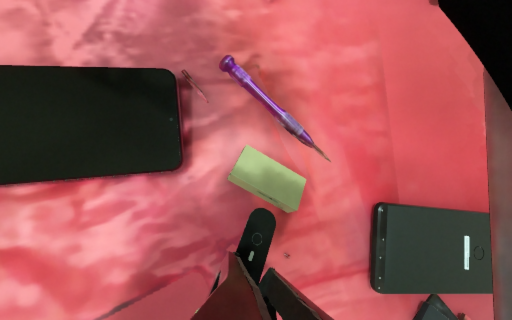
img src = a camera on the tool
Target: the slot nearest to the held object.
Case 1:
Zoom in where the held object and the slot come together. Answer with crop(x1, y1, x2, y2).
crop(190, 160, 300, 270)
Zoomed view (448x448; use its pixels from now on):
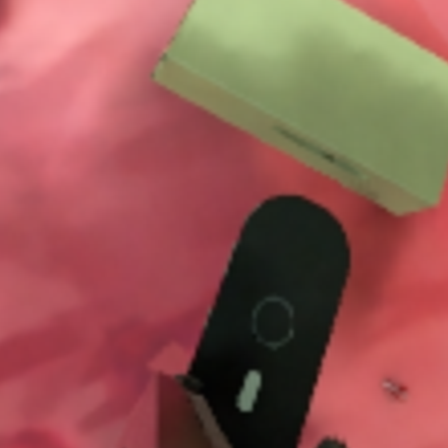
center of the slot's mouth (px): (320,153)
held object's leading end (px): (312,201)
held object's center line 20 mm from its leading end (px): (265,338)
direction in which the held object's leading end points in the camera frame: [0.34, -0.81, 0.48]
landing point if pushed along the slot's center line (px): (333,145)
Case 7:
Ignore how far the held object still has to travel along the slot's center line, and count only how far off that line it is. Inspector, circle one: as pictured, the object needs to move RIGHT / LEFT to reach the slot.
Left
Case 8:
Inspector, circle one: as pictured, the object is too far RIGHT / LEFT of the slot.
Right
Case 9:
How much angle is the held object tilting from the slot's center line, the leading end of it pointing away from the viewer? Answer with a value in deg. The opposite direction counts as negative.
-2
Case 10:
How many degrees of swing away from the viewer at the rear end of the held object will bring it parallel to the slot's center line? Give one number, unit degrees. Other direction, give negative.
-2
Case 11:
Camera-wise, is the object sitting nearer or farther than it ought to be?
nearer
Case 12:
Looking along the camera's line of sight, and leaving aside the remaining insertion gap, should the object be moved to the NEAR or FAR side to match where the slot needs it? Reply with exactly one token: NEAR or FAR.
FAR
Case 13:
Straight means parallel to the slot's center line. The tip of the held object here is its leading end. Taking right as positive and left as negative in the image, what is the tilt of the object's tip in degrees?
-2°
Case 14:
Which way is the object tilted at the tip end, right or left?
Left
